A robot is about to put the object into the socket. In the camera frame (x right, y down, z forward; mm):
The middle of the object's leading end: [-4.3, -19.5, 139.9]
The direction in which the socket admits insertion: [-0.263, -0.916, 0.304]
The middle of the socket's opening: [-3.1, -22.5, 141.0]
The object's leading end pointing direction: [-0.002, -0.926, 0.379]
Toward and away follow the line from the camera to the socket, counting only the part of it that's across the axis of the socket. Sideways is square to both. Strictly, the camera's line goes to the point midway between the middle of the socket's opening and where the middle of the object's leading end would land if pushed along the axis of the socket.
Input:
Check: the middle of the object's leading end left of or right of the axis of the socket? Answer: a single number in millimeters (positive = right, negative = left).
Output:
-1.9

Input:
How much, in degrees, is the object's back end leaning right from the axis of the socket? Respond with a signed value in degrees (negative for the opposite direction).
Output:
-15

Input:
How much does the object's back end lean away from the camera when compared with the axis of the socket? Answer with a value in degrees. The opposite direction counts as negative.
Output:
-6

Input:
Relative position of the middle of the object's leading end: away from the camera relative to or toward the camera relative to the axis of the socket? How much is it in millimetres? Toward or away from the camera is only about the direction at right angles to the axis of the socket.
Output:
0.3 mm toward
